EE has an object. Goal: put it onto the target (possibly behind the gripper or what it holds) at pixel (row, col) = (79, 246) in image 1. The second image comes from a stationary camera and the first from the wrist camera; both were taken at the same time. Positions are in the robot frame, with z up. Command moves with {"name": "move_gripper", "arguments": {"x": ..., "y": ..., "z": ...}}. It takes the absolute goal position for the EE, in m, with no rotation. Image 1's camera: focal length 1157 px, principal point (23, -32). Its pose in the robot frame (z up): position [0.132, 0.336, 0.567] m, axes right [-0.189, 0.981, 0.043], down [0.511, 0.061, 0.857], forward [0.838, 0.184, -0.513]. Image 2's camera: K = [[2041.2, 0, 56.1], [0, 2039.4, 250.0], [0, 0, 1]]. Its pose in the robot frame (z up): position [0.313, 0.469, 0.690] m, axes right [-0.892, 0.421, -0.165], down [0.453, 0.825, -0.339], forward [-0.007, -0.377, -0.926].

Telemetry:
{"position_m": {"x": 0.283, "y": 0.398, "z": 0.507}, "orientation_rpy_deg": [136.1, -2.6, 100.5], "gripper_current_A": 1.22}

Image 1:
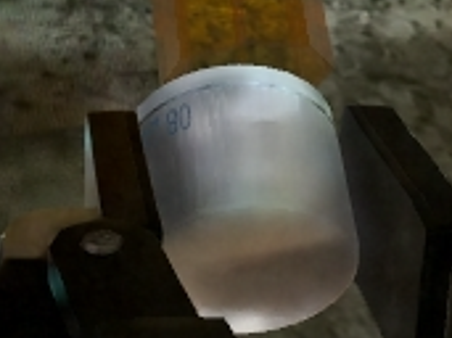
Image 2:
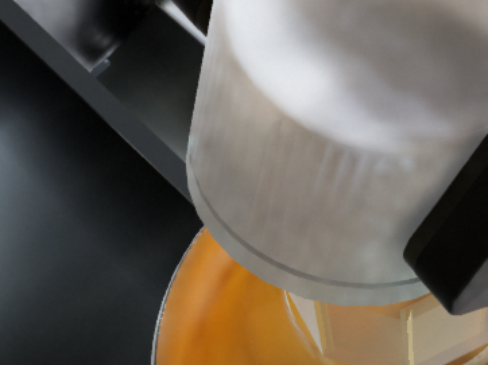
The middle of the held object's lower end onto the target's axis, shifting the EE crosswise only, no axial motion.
{"name": "move_gripper", "arguments": {"x": 0.278, "y": 0.400, "z": 0.507}}
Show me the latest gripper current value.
1.22 A
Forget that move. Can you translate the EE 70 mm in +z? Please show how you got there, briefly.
Now at {"x": 0.283, "y": 0.398, "z": 0.507}
Move by {"x": 0.000, "y": 0.000, "z": 0.070}
x: 0.283 + 0.000 = 0.283
y: 0.398 + 0.000 = 0.398
z: 0.507 + 0.070 = 0.577
Answer: {"name": "move_gripper", "arguments": {"x": 0.283, "y": 0.398, "z": 0.577}}
